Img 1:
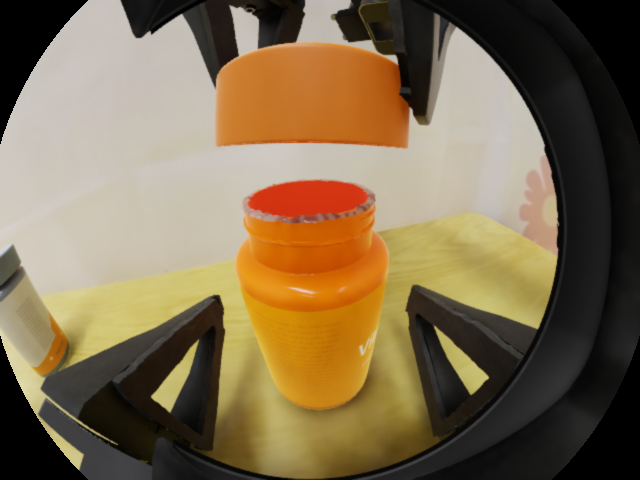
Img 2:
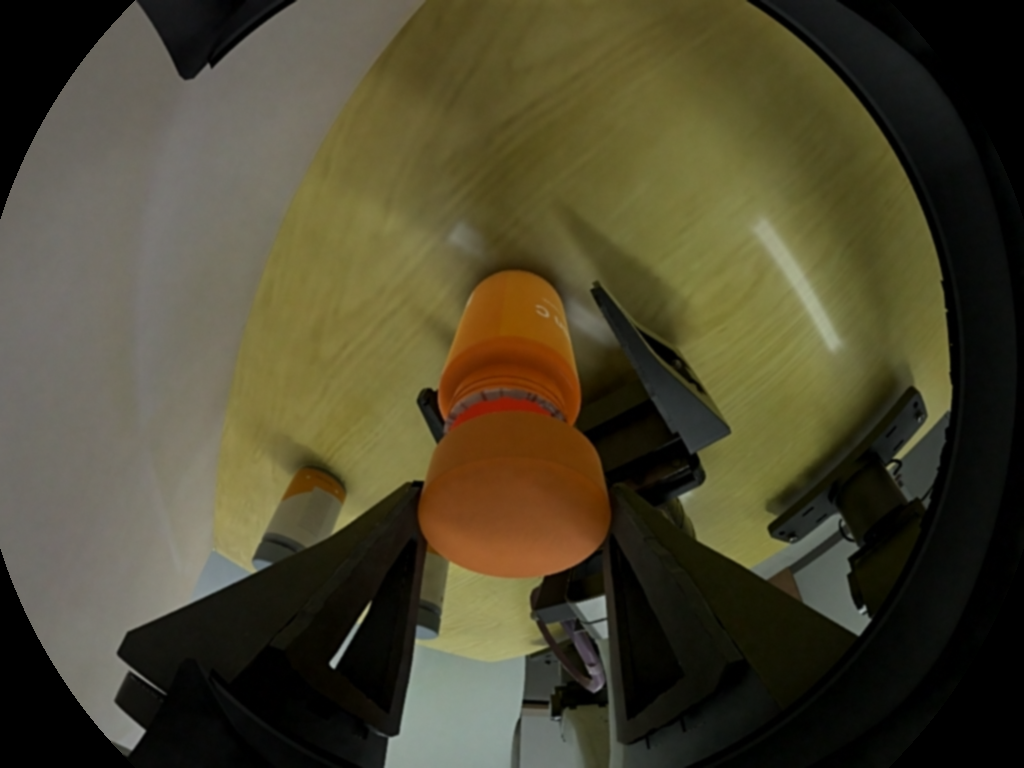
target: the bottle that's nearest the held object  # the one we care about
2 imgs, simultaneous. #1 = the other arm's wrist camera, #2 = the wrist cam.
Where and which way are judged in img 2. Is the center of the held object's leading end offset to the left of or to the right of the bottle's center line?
Right
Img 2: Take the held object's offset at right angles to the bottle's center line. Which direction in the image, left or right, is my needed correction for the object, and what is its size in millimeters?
Left, 3.1 mm
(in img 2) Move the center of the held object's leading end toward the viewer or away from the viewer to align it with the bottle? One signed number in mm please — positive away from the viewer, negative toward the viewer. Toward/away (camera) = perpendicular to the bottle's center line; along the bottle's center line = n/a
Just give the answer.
-1.6
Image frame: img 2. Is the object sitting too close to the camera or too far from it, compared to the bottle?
Too far
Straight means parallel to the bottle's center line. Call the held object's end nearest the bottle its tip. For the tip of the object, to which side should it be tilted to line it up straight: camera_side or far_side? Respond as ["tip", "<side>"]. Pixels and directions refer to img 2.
["tip", "camera_side"]
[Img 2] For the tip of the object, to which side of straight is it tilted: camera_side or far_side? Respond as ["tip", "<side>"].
["tip", "far_side"]
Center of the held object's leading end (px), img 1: (311,142)
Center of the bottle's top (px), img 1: (308,193)
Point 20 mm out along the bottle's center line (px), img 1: (305,125)
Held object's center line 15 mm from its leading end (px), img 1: (312,89)
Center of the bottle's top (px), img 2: (506,441)
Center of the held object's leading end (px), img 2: (515,481)
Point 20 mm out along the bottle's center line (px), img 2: (503,490)
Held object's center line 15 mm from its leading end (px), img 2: (514,521)
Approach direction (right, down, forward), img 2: [0.03, -0.57, 0.82]
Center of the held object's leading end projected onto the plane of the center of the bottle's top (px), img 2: (516,445)
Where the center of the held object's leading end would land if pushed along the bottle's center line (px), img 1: (314,196)
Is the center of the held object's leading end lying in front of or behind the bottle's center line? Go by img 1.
In front
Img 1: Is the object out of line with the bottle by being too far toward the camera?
Yes
